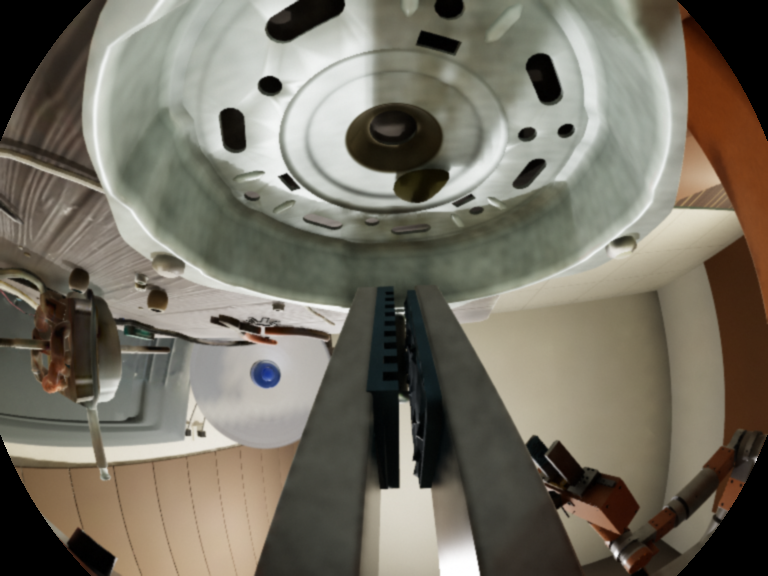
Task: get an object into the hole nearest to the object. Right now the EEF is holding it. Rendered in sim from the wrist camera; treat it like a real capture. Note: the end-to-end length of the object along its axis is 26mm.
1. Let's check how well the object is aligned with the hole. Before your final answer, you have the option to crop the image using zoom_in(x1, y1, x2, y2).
zoom_in(310, 280, 440, 410)
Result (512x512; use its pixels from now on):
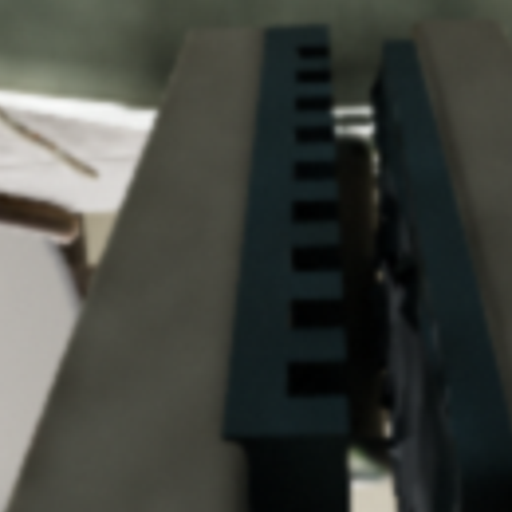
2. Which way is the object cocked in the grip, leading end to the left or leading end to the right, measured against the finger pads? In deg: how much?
0 degrees
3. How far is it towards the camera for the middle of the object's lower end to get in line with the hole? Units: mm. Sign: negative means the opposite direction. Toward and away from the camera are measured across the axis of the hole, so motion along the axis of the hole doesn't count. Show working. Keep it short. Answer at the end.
Leading end at [345, 137], hole at [350, 121]
Gap along the axis ≈ 2.1 mm
Pushed straight in, it lands at [344, 110]
Its miss has a component of 10.5 px nearer to the camera
Scale that way ≈ 3.05 px/mm
Offset = 10.5 / 3.05 = 3.4 mm
Answer: -3.4
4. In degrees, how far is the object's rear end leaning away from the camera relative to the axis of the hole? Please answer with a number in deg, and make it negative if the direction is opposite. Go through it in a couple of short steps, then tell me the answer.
If it were straight, the object would be seen about 77° from end-on
It's seen about 65° from end-on
Its rear end leans 77 - 65 = 12° nearer to the camera, so its leading end points further from the camera
Answer: -12
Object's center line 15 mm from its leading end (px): [352, 329]
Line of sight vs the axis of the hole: 77 degrees
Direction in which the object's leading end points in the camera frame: [-0.02, -0.86, 0.50]
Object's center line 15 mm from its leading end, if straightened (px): [354, 335]
